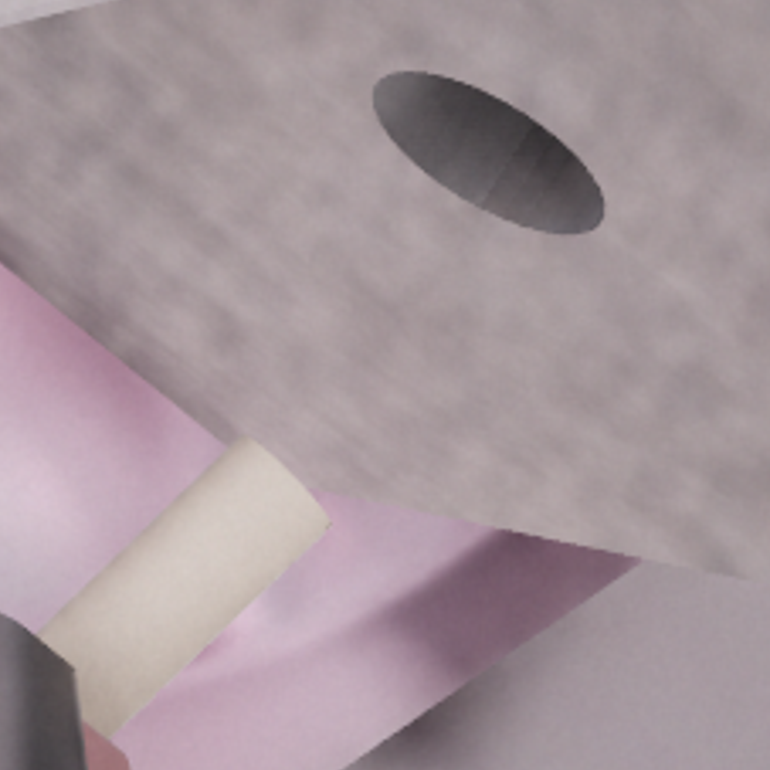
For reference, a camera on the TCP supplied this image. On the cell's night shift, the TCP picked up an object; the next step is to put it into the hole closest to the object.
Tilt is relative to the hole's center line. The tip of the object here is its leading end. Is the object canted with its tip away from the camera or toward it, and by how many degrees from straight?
Tip toward the camera, 5°
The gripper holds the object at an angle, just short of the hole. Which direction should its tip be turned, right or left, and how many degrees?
Left, 13 degrees
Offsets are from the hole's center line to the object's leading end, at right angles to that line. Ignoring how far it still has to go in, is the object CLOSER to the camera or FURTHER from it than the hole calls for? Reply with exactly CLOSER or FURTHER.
CLOSER
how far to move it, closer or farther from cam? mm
farther, 1.0 mm
